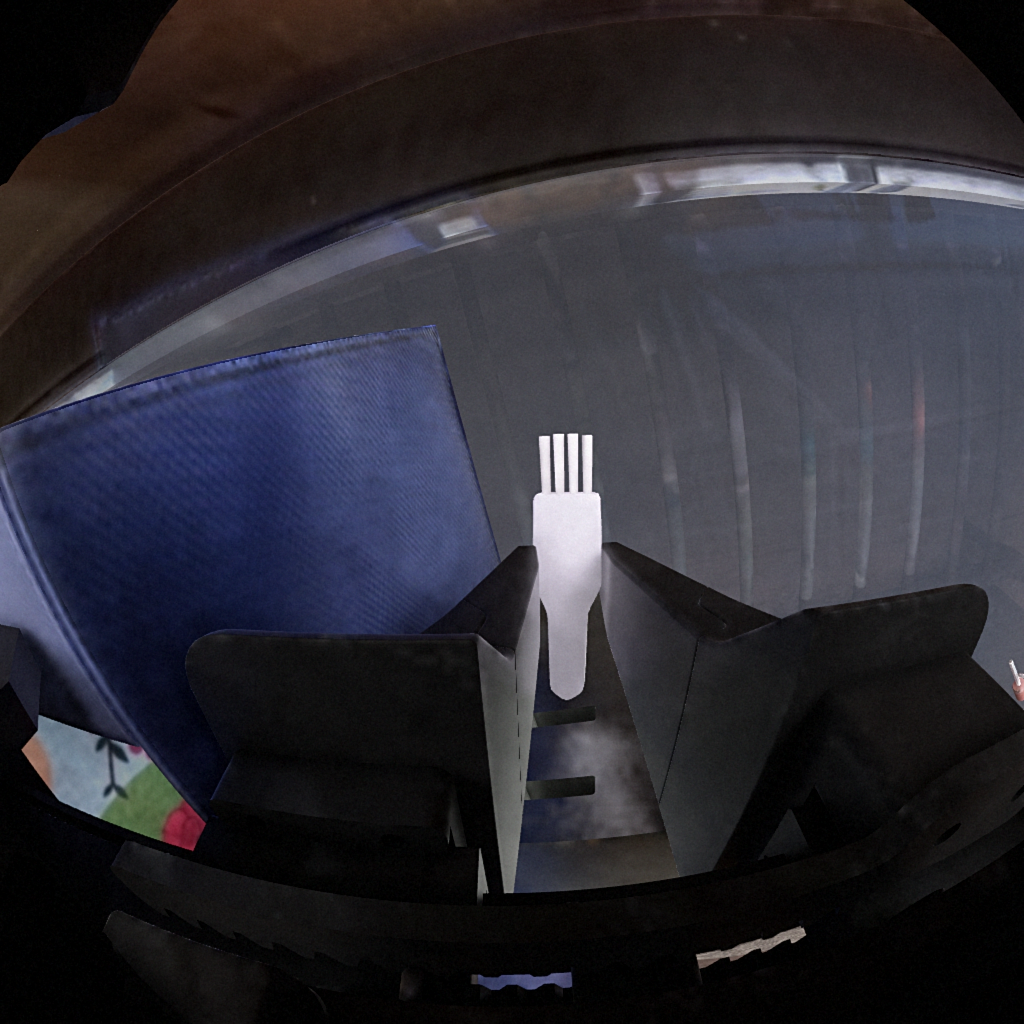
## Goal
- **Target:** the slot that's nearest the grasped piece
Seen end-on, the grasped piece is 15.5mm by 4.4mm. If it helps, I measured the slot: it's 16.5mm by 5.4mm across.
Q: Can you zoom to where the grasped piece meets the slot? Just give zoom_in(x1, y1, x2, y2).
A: zoom_in(410, 460, 730, 780)
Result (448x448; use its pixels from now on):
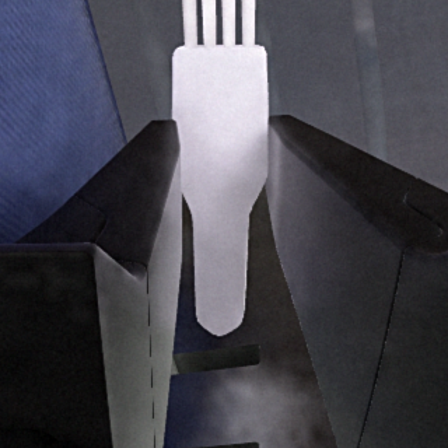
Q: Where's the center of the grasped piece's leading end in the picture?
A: (220, 331)
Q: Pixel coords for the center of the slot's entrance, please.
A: (214, 359)
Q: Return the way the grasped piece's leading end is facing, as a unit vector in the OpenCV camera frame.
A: [0.03, 0.99, 0.14]
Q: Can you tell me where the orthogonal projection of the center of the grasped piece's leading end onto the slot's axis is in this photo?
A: (206, 333)
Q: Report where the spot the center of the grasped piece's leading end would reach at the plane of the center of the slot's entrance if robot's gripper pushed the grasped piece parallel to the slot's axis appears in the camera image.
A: (227, 357)
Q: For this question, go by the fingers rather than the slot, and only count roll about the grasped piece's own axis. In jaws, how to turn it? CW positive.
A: -11°
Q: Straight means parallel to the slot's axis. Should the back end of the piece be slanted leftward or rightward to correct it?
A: It should be slanted leftward.
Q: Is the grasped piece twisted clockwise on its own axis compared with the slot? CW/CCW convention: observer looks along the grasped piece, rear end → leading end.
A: yes
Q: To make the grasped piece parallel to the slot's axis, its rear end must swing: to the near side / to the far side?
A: near side
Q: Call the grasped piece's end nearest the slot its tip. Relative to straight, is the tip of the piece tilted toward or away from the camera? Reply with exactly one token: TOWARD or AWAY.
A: TOWARD
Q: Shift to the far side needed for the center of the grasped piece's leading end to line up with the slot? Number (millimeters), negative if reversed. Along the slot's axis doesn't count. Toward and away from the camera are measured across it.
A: 0
